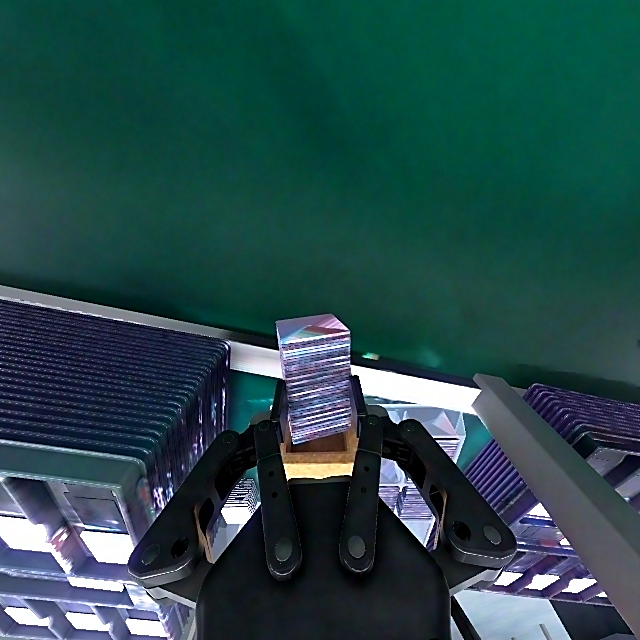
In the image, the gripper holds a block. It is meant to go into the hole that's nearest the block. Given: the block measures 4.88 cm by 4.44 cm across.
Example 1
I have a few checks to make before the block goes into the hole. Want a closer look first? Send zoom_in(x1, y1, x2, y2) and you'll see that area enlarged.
zoom_in(190, 320, 390, 520)
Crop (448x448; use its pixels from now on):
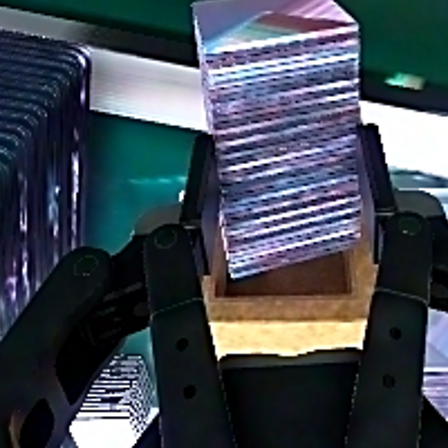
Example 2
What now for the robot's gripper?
Tilt the block's tail end 7 degrees towards the camera, pivoting on its leading end. Turn it 15 degrees clockwise, as seen from its tail end. Shift the block 5 mm towards the camera. Then push it straight in.
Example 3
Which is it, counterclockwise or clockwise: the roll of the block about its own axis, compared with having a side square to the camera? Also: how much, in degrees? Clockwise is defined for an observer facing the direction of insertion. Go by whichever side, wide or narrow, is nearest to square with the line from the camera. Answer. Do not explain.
counterclockwise, 11 degrees
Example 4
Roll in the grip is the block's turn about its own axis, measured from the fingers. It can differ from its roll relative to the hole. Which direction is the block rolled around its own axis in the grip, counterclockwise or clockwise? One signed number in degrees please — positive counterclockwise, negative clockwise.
14
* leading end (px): [283, 219]
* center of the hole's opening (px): [284, 241]
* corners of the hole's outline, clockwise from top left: [227, 198], [342, 195], [353, 294], [213, 297]
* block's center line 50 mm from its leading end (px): [275, 109]
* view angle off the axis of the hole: 39 degrees
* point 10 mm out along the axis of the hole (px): [282, 223]
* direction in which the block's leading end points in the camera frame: [0.05, 0.94, 0.33]
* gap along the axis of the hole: 7 mm
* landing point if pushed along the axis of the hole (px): [284, 231]
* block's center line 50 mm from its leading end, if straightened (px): [277, 119]
